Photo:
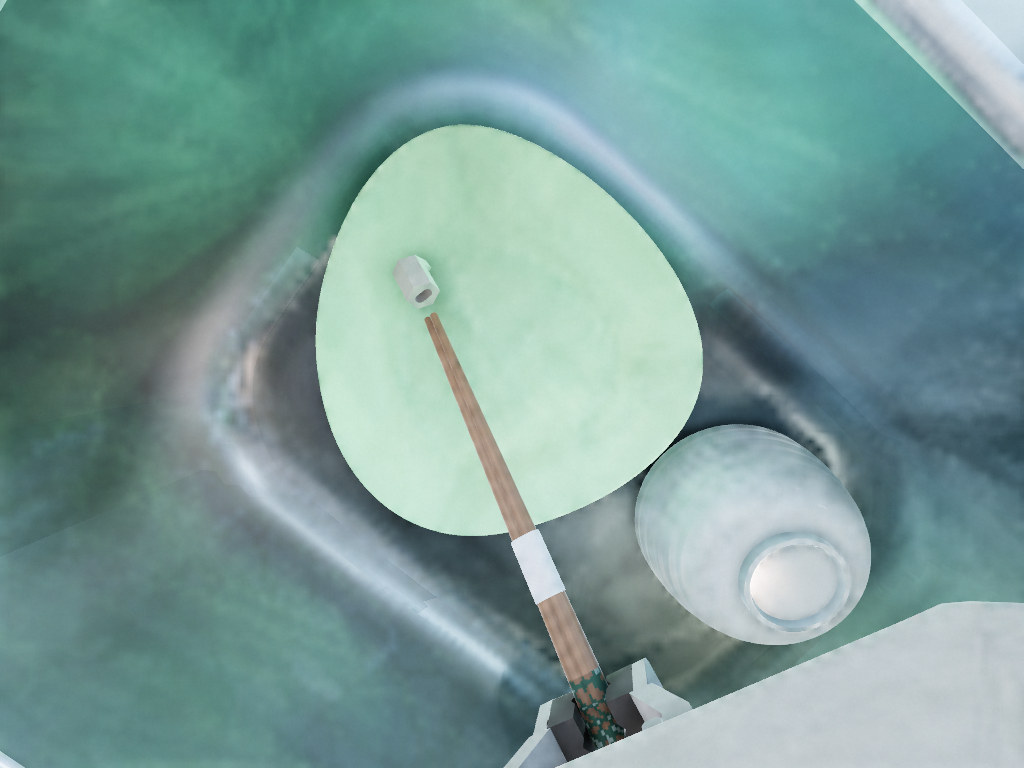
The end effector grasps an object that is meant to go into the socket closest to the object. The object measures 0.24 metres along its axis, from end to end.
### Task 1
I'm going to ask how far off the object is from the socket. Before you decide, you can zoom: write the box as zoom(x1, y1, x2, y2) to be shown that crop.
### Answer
zoom(360, 260, 470, 370)
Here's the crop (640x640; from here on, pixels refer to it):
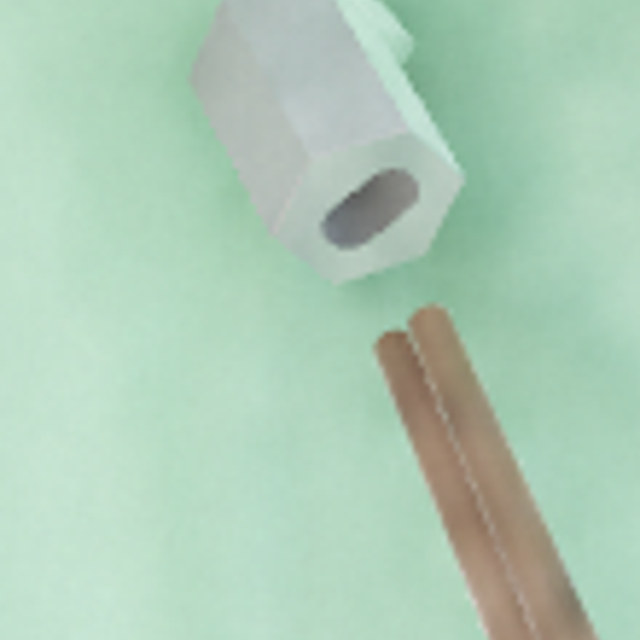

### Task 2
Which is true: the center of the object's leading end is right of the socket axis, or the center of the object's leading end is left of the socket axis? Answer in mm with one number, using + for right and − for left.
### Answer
-2.1

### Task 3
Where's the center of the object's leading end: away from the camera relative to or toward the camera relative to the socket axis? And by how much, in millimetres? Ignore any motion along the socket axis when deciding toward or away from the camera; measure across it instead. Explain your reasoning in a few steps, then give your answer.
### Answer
Leading end at (409, 329), socket at (370, 209)
Gap along the axis ≈ 17.8 mm
Pushed straight in, it lands at (336, 195)
Its miss has a component of 28.1 px toward the camera
Scale that way ≈ 7.74 px/mm
Offset = 28.1 / 7.74 = 3.6 mm
=> 3.6 mm toward

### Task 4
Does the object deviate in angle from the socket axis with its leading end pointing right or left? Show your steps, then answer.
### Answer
Leading end at (409, 329)
30 mm back along its center line: (521, 591)
If it were straight, that would be at (547, 578)
The difference has a component of 28.3 px left
At about 12.2 px/mm, that's 28.3 / 12.2 = 2.3 mm
Its tail end leans asin(2.3 / 30) = 4° that way, so its leading end points right
=> Right
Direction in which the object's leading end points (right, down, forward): [-0.39, -0.79, 0.47]
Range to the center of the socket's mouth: 24.6 cm
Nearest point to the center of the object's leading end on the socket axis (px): (444, 341)
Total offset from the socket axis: 4.2 mm
